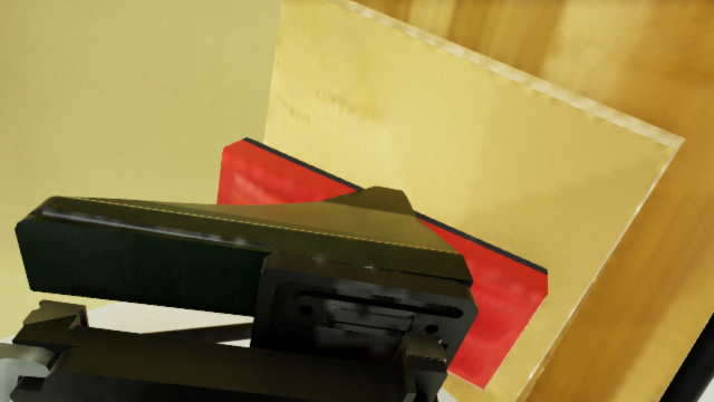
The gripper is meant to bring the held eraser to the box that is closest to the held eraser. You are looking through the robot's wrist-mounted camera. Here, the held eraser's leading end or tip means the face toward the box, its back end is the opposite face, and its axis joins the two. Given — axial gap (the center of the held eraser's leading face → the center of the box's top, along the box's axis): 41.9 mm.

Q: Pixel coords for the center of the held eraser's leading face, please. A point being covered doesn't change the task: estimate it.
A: (369, 243)

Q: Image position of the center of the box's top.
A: (378, 187)

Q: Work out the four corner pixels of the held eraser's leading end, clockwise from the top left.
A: (251, 136), (545, 266), (489, 352), (239, 227)

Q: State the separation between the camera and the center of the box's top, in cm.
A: 23.8 cm

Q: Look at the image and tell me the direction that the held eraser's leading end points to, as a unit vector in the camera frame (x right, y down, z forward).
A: [0.38, -0.40, 0.83]

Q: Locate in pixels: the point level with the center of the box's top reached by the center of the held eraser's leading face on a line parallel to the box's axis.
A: (417, 225)

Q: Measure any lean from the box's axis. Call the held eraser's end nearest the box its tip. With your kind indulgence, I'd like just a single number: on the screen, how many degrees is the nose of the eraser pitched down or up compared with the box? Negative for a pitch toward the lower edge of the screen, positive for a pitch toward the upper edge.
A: +17.7°

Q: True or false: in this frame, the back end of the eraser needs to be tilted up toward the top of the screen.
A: True

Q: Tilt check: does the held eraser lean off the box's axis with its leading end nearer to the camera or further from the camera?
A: further

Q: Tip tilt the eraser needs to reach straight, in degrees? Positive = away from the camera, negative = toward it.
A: -11.9°

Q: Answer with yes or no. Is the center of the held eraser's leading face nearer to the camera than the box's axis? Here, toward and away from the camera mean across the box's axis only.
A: yes

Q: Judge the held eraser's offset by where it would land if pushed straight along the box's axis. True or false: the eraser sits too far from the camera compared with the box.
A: False

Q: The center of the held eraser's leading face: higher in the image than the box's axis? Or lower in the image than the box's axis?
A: lower
